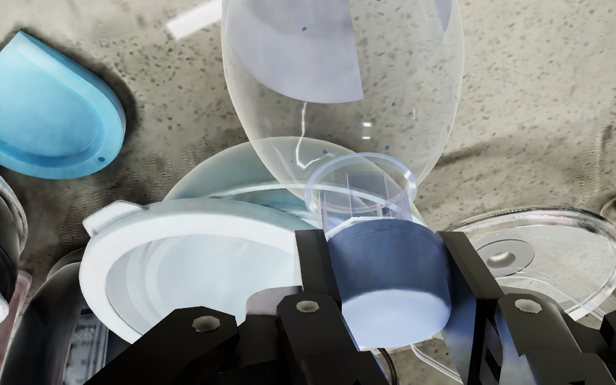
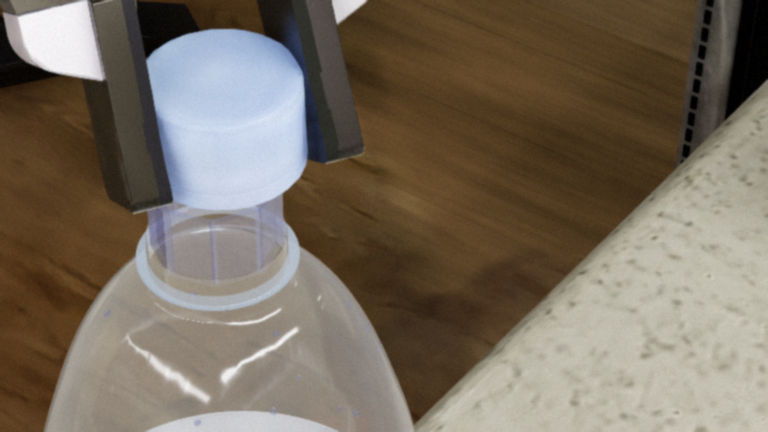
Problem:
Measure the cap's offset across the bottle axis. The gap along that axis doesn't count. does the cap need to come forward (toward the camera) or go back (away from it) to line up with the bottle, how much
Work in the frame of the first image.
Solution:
back, 0.7 mm
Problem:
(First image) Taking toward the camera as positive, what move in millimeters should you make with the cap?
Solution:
-0.7 mm
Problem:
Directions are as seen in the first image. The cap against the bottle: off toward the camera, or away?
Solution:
toward the camera
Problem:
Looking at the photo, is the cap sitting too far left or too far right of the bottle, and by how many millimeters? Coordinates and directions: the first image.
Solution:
Too far right, 3.0 mm
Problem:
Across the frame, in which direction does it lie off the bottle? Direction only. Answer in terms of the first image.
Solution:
right
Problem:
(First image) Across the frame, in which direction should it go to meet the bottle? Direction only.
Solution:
left
